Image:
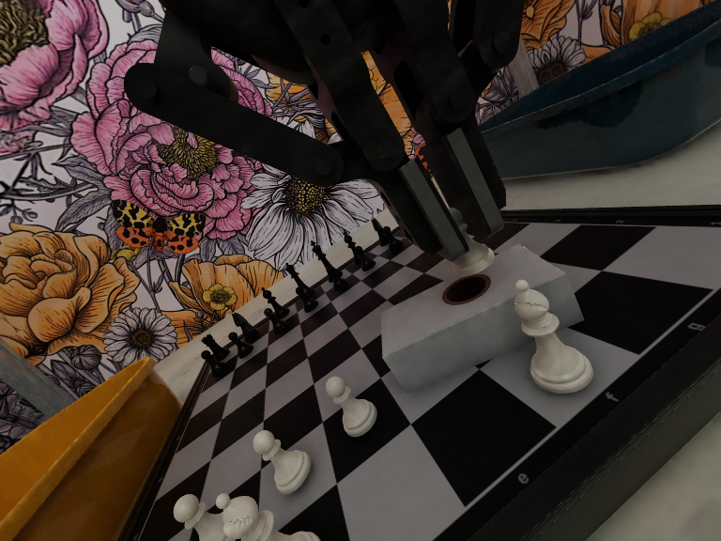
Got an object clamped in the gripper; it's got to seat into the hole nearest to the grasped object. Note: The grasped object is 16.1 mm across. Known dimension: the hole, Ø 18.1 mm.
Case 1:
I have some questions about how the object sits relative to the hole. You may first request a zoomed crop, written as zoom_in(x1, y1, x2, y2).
zoom_in(410, 230, 560, 380)
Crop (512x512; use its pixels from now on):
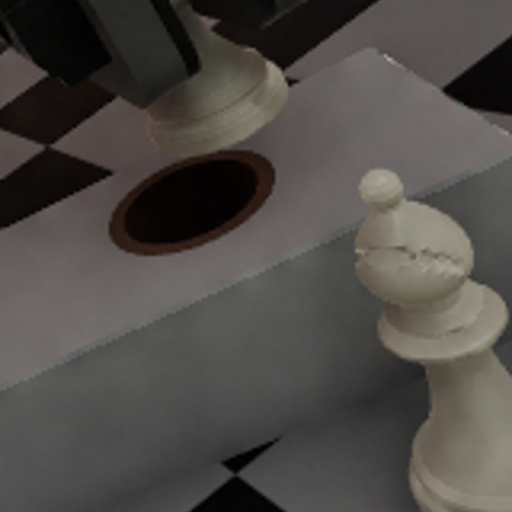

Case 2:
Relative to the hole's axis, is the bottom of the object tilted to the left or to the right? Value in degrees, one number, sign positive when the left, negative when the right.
-1

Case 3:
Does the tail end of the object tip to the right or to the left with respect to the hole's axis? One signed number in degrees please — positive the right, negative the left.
-1

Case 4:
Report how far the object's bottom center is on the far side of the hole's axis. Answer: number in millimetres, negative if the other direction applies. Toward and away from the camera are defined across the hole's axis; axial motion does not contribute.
-9

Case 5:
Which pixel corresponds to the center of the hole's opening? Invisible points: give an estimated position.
[188, 200]

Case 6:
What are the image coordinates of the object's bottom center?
[220, 118]

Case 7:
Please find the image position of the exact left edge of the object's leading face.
[156, 148]

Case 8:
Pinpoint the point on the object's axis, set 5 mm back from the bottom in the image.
[202, 83]

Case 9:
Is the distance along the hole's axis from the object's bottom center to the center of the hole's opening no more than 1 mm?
no

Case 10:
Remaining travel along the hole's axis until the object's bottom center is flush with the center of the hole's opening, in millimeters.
14 mm

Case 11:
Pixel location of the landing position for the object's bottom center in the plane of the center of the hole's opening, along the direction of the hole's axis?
[266, 209]

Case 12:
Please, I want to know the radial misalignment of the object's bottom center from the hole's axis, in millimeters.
12
